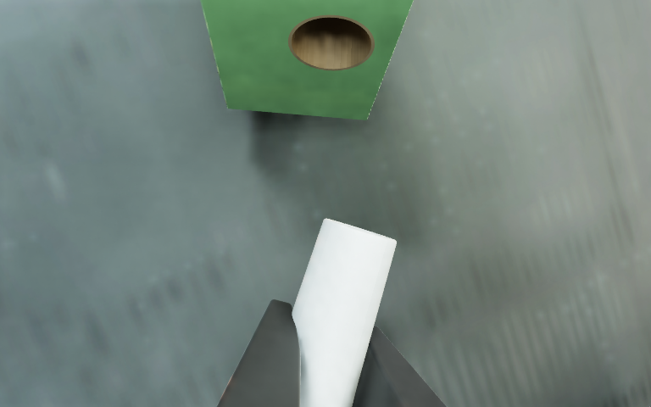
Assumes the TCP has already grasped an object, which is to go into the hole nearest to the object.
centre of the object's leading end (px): [360, 229]
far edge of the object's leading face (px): [361, 228]
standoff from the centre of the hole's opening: 36.2 mm
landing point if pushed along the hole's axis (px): [364, 56]
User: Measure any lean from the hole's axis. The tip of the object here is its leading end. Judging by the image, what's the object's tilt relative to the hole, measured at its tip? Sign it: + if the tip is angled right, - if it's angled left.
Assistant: 15°
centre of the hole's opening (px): [331, 45]
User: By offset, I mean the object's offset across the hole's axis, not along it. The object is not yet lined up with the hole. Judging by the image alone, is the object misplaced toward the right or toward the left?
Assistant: Toward the right
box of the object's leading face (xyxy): [324, 217, 397, 240]
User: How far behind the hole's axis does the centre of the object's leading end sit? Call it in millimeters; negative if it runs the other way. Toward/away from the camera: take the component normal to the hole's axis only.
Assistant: 3.5
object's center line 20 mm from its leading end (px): [327, 335]
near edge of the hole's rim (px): [330, 17]
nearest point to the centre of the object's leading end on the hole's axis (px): [323, 223]
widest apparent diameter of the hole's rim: 80 px
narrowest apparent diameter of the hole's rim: 51 px
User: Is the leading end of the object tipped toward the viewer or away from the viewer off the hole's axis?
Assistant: toward
